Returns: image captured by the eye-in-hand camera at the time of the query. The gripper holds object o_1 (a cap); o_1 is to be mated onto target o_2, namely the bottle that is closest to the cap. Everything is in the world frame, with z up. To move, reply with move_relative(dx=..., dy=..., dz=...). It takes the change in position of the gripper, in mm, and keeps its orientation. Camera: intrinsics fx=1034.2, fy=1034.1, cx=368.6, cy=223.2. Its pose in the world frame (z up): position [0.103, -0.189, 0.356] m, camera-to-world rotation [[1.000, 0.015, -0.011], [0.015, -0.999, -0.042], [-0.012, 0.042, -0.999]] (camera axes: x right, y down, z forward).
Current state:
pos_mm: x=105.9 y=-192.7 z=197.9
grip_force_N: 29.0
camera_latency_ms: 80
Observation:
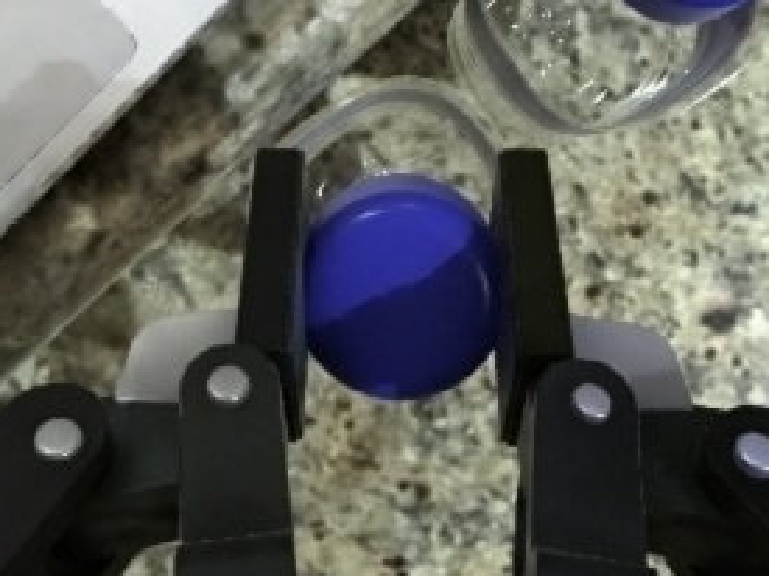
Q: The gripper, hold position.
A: move_relative(dx=0.0, dy=0.0, dz=0.0)
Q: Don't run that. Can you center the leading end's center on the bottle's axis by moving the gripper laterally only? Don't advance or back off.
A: move_relative(dx=0.2, dy=4.1, dz=0.0)
